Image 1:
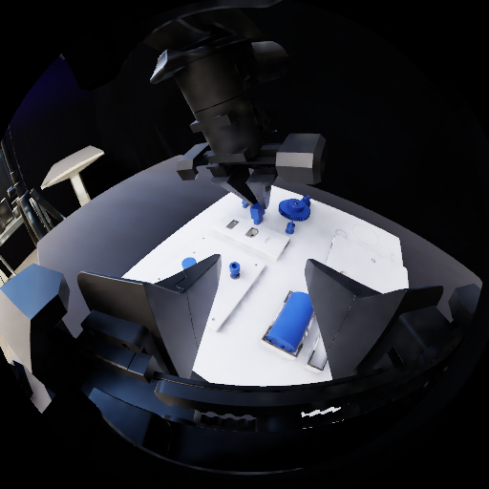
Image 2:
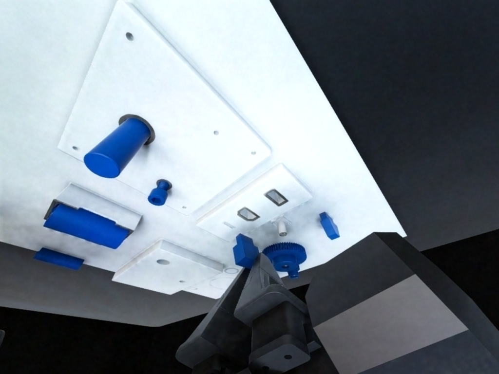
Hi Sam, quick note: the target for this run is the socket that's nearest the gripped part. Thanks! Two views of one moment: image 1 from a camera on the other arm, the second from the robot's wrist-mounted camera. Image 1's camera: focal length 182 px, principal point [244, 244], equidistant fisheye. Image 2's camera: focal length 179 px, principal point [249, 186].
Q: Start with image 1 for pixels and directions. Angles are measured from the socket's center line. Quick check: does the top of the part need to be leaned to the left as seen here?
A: No.

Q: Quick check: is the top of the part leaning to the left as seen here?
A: Yes.

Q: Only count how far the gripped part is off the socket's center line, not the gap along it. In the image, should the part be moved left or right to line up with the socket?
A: Left

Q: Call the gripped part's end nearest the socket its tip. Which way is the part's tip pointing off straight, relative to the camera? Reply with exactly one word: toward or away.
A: toward

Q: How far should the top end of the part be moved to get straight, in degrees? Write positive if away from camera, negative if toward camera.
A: -8°
